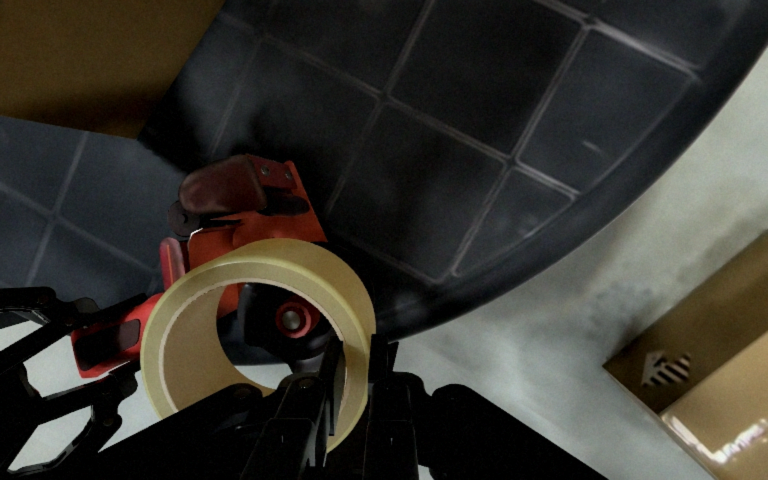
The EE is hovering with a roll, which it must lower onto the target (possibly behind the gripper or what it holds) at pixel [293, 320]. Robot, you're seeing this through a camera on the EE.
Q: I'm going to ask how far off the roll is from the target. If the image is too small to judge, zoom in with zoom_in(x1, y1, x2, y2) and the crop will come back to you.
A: zoom_in(160, 180, 440, 460)
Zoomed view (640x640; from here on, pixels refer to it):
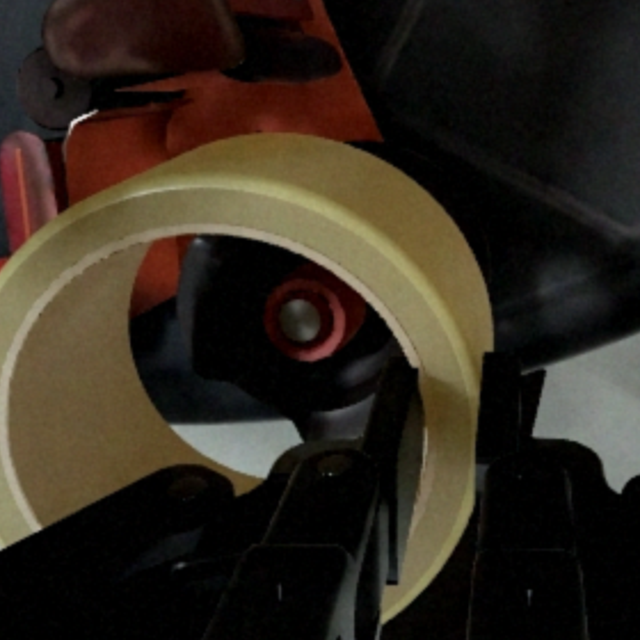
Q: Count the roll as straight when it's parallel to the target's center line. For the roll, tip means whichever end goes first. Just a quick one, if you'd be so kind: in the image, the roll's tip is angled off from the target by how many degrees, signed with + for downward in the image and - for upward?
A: -4°
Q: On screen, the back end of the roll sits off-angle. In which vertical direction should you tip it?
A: Up
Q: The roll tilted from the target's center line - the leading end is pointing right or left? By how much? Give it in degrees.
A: 7 deg left
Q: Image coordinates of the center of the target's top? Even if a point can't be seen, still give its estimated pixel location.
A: (304, 320)
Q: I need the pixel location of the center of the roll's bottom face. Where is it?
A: (288, 333)
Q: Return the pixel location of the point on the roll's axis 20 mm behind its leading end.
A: (263, 369)
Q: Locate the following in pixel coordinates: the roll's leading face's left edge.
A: (84, 334)
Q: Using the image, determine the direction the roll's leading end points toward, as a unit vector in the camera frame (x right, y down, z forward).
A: [0.01, -0.16, 0.99]
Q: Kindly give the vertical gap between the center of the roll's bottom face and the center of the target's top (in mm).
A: 13.7
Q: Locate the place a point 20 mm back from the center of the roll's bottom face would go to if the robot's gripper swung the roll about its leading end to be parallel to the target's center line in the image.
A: (252, 363)
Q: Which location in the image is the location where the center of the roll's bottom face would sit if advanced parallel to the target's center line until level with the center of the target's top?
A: (309, 316)
